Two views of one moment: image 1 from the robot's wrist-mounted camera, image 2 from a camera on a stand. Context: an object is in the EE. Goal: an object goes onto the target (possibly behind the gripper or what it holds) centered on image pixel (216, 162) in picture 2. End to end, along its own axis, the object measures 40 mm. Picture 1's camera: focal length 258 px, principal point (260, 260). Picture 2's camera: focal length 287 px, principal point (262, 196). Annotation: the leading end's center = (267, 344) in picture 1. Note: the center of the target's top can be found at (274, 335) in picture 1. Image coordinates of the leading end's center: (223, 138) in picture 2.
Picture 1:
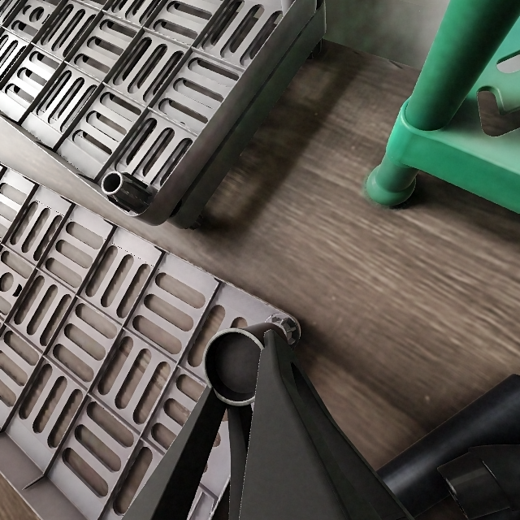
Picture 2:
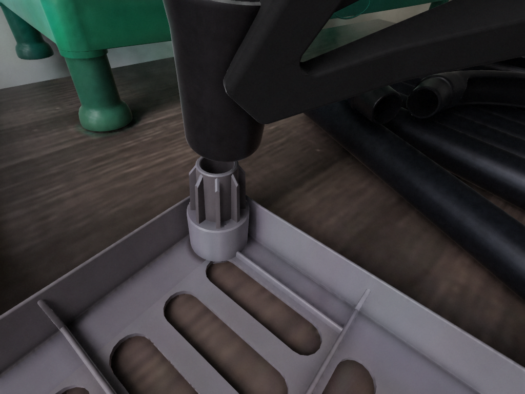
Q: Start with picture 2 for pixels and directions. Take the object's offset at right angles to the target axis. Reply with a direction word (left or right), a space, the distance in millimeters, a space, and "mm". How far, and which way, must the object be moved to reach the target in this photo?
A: left 2.5 mm
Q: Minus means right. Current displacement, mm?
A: -2.5 mm
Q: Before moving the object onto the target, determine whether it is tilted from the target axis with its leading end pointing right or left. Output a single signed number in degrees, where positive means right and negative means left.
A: -3
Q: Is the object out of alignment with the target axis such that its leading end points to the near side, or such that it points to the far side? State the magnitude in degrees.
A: far side, 7 deg
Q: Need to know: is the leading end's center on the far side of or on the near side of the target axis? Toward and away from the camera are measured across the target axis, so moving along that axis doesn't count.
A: near side
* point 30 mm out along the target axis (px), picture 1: (262, 342)
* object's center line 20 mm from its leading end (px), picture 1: (253, 353)
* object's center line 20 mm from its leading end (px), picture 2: (226, 75)
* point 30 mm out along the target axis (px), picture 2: (212, 70)
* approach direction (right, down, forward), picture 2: [-0.07, 0.73, 0.68]
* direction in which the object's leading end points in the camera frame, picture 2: [-0.13, 0.64, 0.76]
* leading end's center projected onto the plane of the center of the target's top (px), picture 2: (224, 167)
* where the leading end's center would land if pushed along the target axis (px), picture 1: (271, 341)
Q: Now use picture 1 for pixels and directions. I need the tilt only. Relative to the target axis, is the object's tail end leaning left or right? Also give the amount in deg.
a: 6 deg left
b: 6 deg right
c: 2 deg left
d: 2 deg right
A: a
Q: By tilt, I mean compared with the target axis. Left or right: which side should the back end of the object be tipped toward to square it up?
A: Right
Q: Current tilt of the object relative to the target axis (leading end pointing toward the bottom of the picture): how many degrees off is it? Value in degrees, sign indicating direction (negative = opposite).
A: -5
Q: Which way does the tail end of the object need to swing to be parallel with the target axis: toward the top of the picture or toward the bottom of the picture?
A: up
